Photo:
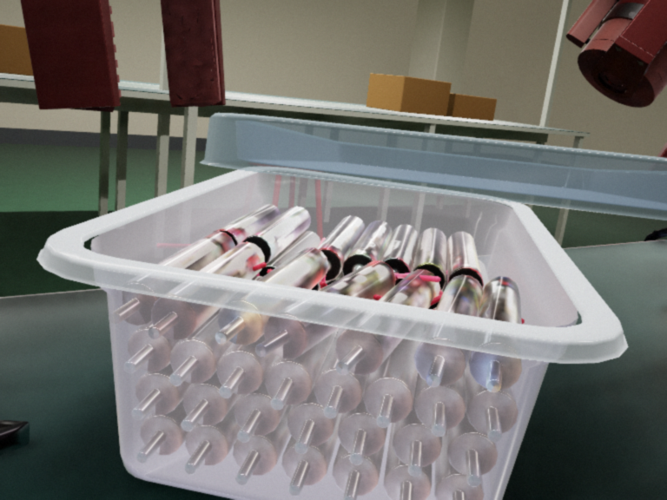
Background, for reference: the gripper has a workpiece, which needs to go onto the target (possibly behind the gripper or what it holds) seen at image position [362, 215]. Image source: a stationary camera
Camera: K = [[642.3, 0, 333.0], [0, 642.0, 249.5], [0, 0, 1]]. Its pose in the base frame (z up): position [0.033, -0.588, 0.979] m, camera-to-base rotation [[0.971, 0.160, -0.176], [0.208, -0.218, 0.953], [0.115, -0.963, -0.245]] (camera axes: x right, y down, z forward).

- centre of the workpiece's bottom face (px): (467, 184)
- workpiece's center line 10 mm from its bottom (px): (471, 152)
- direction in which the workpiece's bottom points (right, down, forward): [-0.11, 0.98, 0.15]
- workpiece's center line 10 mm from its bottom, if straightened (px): (472, 153)
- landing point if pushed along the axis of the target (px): (460, 223)
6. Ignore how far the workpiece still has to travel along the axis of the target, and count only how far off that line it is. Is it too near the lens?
No
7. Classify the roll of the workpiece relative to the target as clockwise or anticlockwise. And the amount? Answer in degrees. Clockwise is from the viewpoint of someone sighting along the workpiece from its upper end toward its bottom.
0°
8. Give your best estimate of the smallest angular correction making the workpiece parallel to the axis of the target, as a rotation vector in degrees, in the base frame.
[6, 1, 0]
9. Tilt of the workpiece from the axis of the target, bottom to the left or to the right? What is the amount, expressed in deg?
1° right
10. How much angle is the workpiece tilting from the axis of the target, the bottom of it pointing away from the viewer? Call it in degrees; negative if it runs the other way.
-6
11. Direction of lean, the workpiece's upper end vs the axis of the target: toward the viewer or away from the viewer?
away
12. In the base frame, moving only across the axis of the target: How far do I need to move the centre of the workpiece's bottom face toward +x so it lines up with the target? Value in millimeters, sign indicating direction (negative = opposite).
-30
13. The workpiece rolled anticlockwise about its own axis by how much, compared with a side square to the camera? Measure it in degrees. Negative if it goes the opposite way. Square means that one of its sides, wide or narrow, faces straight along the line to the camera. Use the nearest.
3
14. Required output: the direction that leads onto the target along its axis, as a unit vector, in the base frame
[0.00, 0.00, -1.00]
